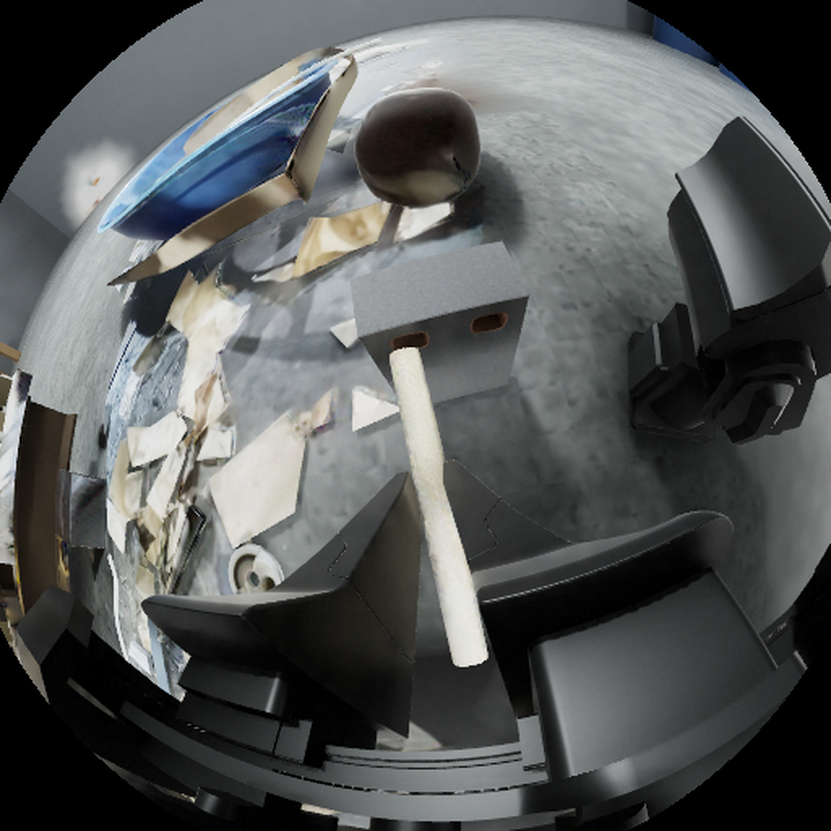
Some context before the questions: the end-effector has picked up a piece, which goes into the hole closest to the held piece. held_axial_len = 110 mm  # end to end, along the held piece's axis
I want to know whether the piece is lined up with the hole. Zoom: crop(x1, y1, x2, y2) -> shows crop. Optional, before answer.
crop(310, 290, 490, 470)
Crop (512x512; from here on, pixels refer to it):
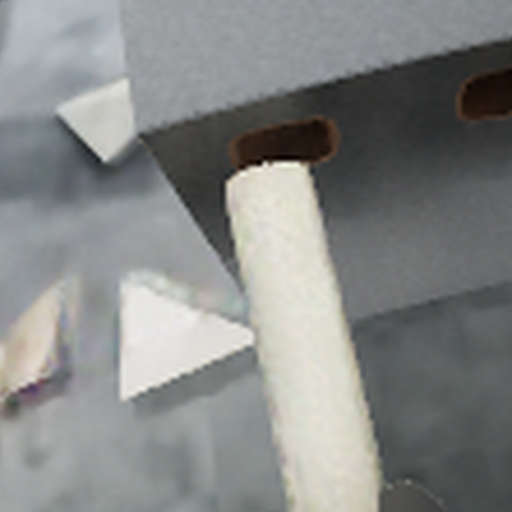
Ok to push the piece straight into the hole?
No. Shift the piece 3.2 mm right and 4.1 mm away from the camera. Then slide it straight in.
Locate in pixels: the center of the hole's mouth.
[284, 147]
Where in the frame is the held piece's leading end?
[266, 177]
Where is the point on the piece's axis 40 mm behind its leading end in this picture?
[331, 474]
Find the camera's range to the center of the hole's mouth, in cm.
12.7 cm
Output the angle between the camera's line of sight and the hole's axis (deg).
59°
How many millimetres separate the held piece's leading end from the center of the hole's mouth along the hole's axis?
6.3 mm
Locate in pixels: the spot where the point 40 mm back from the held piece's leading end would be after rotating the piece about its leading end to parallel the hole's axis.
[331, 476]
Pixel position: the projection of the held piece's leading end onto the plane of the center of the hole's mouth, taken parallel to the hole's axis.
[258, 137]
